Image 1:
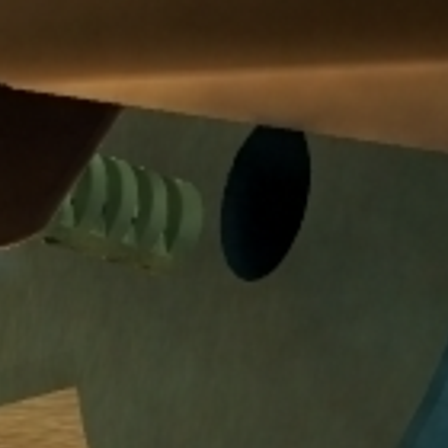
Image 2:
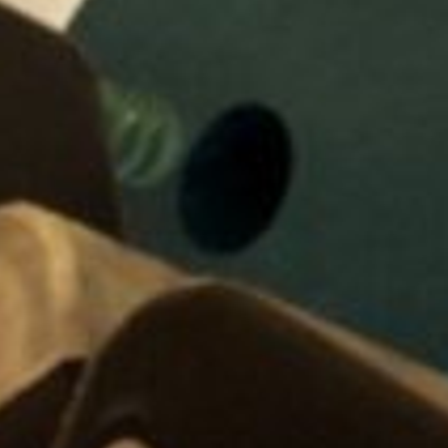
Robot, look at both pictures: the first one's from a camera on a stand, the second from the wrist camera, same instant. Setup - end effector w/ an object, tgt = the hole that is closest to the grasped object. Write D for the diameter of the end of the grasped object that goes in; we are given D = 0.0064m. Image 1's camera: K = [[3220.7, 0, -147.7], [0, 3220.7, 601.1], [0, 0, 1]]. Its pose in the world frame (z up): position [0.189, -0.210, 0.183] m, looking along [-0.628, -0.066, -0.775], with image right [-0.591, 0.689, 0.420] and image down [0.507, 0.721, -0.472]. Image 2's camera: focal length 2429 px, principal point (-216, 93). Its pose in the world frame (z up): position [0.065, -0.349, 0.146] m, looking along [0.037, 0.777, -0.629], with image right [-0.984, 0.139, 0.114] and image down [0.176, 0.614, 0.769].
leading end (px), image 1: (174, 229)
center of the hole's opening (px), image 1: (264, 198)
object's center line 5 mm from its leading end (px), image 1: (105, 208)
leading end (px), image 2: (148, 141)
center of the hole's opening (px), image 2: (234, 178)
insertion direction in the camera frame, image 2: [0.80, 0.30, 0.51]
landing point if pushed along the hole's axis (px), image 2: (206, 165)
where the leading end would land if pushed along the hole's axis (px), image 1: (248, 245)
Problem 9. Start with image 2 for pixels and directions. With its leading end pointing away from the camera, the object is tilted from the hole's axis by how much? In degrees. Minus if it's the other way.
5
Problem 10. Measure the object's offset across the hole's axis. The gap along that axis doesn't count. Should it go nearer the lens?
Yes
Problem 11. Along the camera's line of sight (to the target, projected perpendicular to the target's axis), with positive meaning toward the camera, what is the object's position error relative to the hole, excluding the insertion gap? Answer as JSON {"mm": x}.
{"mm": -3}
